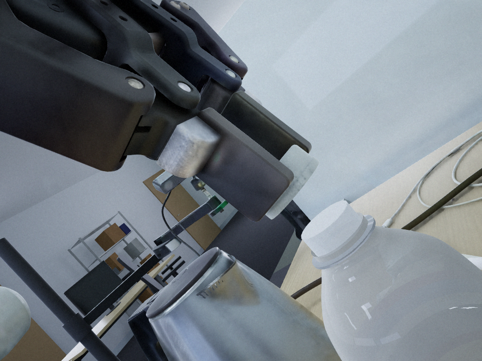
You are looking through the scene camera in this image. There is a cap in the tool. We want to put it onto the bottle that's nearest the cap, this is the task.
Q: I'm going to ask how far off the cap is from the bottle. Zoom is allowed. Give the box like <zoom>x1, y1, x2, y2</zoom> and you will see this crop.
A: <zoom>230, 130, 350, 250</zoom>
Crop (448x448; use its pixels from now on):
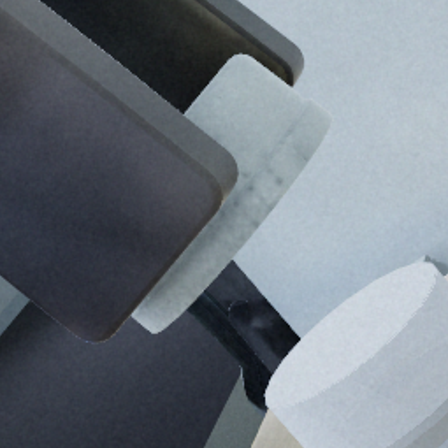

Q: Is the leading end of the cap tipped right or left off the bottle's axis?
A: right

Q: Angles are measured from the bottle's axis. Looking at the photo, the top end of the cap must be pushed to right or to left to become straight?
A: right

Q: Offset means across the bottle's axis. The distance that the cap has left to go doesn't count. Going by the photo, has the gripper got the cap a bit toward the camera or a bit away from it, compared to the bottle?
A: A bit toward the camera, 2.8 mm.

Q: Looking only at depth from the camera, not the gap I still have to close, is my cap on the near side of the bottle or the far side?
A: It's on the near side.

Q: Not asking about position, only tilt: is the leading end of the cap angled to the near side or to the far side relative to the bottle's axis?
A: near side

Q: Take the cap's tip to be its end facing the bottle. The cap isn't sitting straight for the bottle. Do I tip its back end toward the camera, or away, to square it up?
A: Toward
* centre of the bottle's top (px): [347, 332]
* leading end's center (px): [242, 225]
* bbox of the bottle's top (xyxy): [264, 262, 436, 407]
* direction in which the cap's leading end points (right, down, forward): [0.77, 0.63, -0.04]

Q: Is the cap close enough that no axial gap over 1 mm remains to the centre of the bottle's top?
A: no
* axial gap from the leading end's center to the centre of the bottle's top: 16.0 mm
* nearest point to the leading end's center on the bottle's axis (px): [245, 216]
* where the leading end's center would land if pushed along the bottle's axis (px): [346, 344]
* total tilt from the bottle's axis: 11°
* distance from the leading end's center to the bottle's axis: 3.0 mm
